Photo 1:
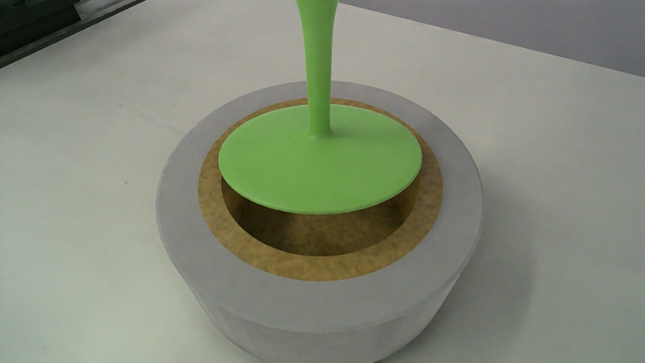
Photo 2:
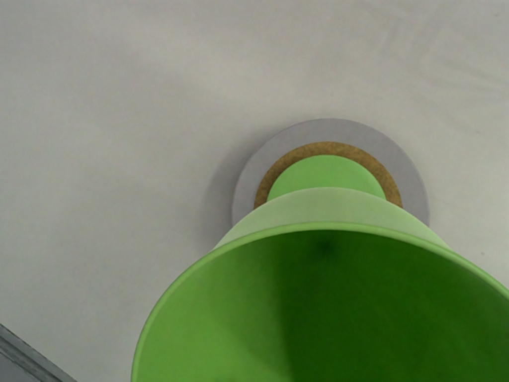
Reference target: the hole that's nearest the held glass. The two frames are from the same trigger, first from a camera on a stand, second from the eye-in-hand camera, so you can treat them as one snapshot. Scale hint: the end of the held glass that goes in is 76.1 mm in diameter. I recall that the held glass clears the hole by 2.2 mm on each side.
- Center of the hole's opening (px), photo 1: [320, 169]
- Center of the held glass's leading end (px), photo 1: [320, 149]
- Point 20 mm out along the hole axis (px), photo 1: [320, 132]
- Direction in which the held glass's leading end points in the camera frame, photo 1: [0.01, 0.80, 0.60]
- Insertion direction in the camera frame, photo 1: [0.00, 0.66, 0.75]
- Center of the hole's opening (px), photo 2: [325, 214]
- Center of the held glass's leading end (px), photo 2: [324, 214]
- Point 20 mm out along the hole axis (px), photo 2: [324, 215]
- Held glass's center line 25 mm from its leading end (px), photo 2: [325, 225]
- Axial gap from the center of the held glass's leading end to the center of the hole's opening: 12 mm
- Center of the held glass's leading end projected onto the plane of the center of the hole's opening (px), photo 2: [325, 213]
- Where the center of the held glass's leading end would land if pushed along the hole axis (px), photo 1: [320, 170]
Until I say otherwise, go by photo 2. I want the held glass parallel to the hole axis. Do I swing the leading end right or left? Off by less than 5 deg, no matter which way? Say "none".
none
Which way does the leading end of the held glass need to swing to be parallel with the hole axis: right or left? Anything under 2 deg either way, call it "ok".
ok
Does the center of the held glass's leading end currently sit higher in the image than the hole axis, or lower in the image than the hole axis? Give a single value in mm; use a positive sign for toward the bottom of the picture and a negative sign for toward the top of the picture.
-1
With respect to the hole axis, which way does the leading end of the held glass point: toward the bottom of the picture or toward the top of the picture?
Up
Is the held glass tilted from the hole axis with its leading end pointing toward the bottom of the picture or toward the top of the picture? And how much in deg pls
12 deg up
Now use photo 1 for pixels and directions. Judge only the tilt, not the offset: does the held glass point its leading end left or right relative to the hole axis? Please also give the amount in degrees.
1 deg right
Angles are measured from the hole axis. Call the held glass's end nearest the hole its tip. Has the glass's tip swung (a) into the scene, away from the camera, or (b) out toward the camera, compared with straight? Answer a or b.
b
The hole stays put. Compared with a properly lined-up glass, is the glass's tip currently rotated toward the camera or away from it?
The tip is rotated 12° toward the camera.
